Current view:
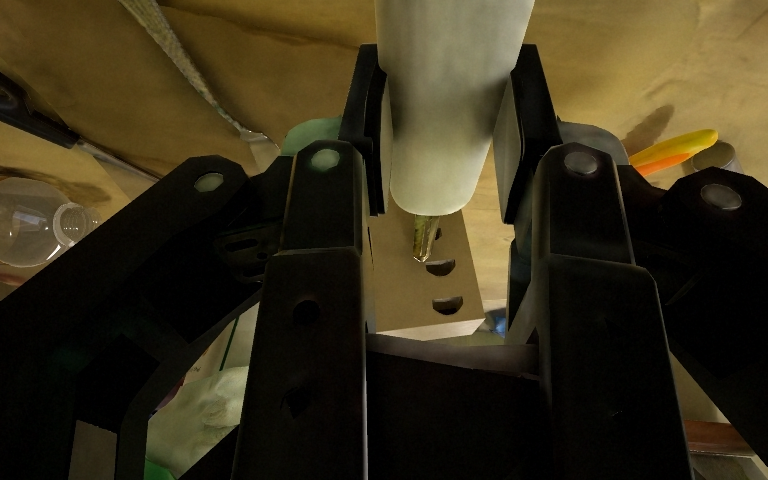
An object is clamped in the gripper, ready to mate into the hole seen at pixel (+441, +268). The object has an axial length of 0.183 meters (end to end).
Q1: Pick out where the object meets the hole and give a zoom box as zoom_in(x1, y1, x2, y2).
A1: zoom_in(360, 210, 470, 320)
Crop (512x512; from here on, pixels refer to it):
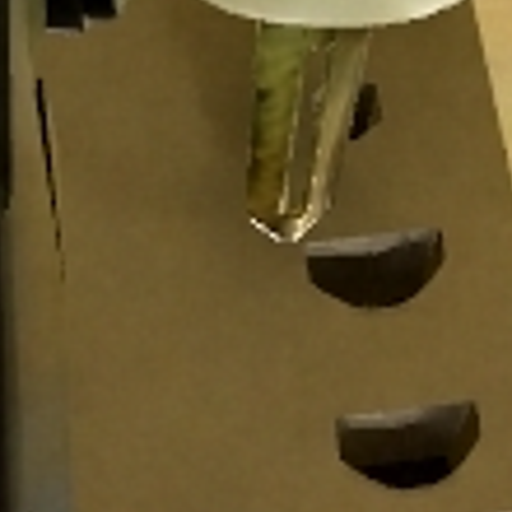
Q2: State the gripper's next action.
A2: Shift the object 10.3 mm right. Then push it straight in.
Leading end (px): [289, 238]
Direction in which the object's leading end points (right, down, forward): [0.04, 0.39, 0.92]
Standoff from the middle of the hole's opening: 1.4 mm
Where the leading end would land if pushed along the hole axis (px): [288, 243]
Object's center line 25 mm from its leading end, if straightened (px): [300, 151]
